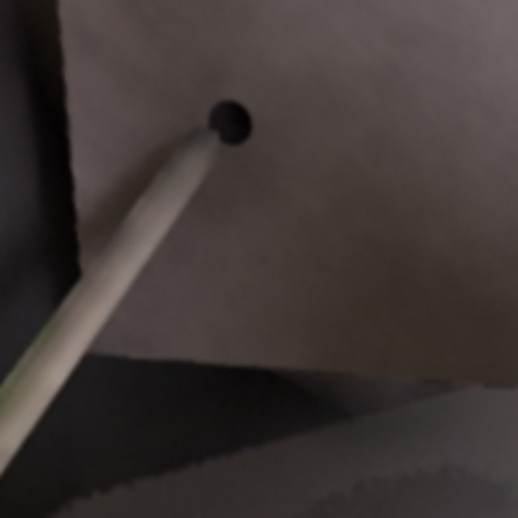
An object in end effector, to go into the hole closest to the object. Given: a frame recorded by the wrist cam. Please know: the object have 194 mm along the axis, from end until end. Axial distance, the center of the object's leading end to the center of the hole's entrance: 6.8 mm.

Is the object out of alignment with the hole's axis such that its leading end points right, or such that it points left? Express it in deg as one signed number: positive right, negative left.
-2.6
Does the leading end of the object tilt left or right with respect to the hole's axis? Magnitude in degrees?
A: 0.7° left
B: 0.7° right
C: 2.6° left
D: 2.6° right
C
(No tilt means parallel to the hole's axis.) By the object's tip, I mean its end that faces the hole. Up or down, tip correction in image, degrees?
Down 9.8°
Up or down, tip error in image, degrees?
Up 9.8°
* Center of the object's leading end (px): (208, 138)
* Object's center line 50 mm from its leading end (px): (42, 373)
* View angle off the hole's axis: 26.8°
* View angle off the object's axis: 33.2°
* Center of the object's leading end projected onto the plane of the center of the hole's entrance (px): (229, 122)
